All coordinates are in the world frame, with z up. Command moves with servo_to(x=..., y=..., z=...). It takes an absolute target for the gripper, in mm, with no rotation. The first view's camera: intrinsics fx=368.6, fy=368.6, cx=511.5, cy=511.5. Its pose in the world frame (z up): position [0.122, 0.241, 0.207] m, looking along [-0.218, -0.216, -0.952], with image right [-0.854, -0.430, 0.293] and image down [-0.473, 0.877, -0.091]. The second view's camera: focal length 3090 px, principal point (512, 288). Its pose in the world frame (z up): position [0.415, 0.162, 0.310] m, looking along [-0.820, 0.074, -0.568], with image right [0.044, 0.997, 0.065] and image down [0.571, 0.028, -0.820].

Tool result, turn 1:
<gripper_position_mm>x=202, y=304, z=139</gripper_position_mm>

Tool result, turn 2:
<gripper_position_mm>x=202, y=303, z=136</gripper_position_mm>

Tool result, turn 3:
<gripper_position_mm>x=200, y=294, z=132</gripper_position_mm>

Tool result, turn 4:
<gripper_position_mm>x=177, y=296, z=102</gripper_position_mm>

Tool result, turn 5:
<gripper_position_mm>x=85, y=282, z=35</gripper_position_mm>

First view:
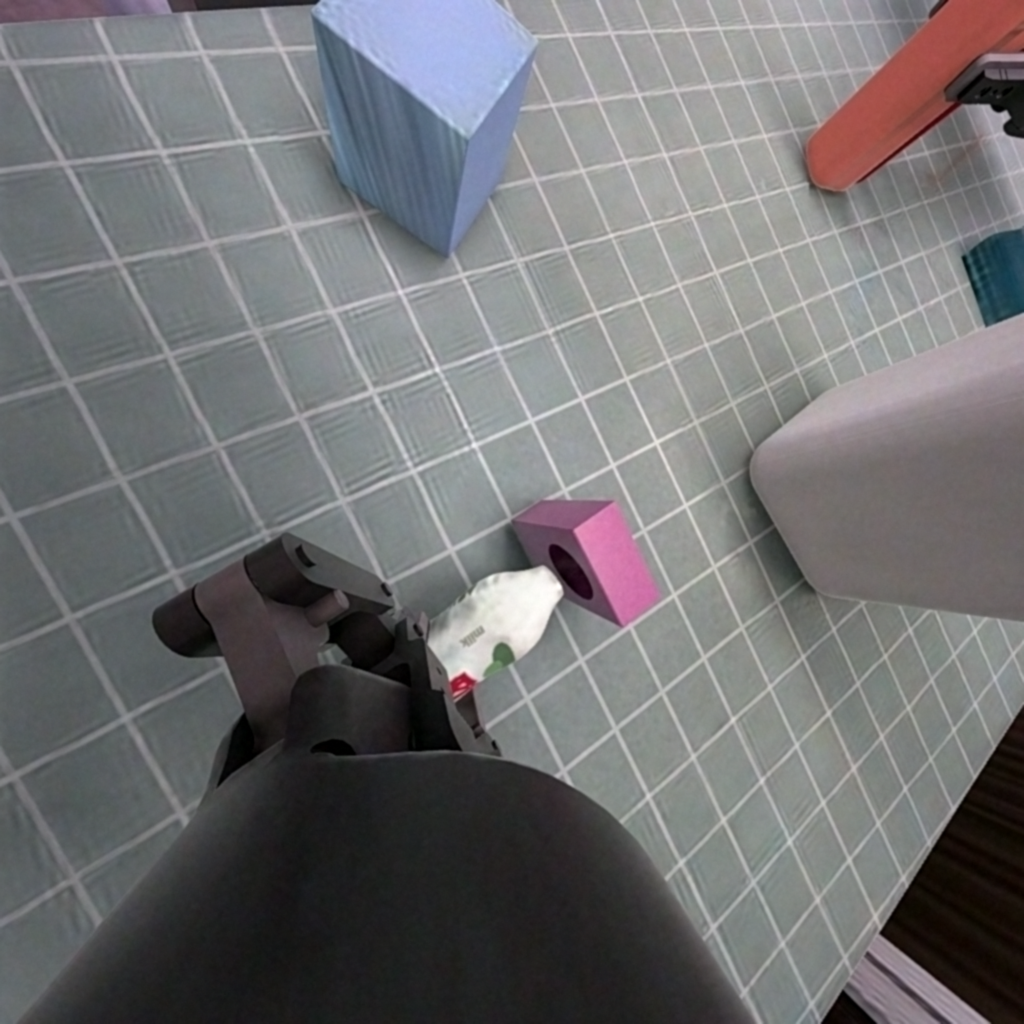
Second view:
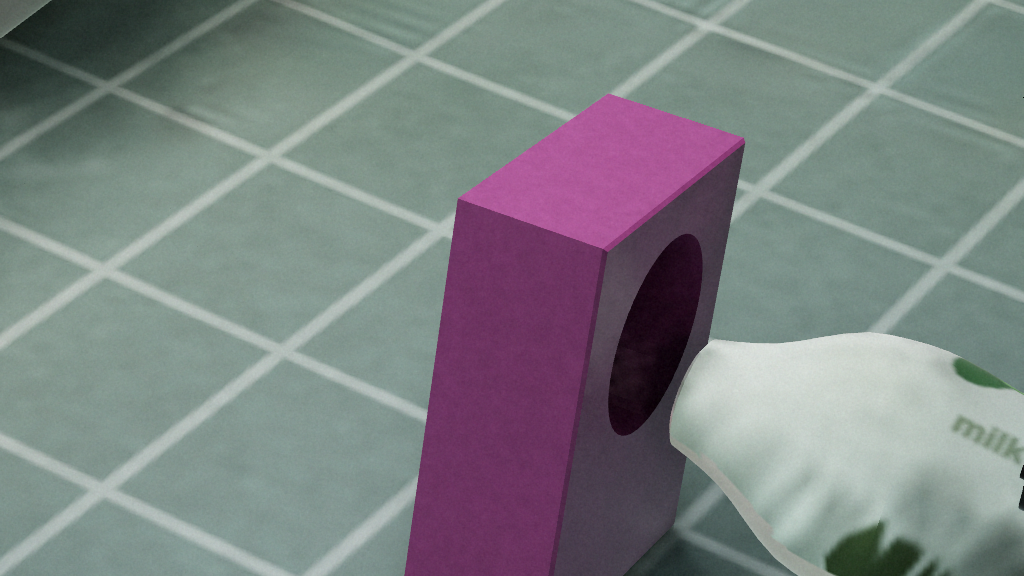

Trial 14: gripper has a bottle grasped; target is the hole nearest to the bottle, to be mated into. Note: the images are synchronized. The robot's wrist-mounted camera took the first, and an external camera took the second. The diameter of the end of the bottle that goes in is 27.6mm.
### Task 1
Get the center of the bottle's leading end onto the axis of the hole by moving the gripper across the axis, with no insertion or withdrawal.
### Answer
servo_to(x=86, y=282, z=43)
